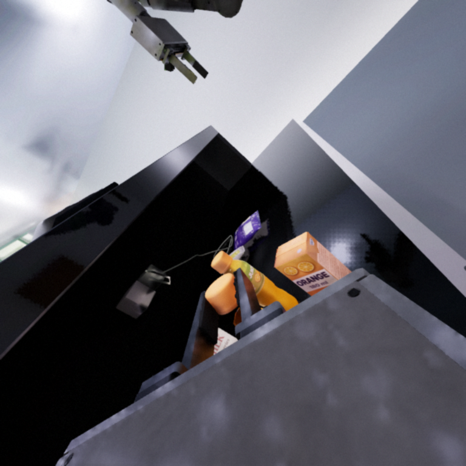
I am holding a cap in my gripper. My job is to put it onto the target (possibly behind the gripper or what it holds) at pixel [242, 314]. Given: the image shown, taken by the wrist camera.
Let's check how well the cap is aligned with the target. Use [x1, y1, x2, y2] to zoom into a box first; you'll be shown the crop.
[190, 260, 290, 360]
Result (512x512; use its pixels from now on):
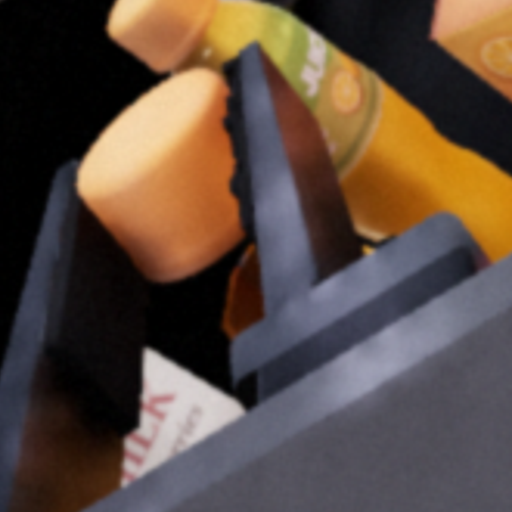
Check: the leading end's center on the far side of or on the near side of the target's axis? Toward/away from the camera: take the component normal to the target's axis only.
Far side
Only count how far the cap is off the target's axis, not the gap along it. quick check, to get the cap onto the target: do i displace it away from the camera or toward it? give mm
toward the camera, 5 mm
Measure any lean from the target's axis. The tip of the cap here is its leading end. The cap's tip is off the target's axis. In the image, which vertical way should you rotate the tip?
Up
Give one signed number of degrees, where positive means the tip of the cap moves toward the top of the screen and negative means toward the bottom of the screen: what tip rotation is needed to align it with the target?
15
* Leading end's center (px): (212, 209)
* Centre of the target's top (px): (270, 277)
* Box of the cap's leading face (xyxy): [140, 143, 286, 282]
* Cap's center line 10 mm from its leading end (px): (177, 166)
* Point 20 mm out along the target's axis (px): (179, 218)
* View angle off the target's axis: 59°
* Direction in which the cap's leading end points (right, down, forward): [0.60, 0.78, 0.19]
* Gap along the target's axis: 13 mm
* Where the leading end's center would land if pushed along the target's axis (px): (270, 247)
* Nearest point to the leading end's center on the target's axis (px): (210, 239)
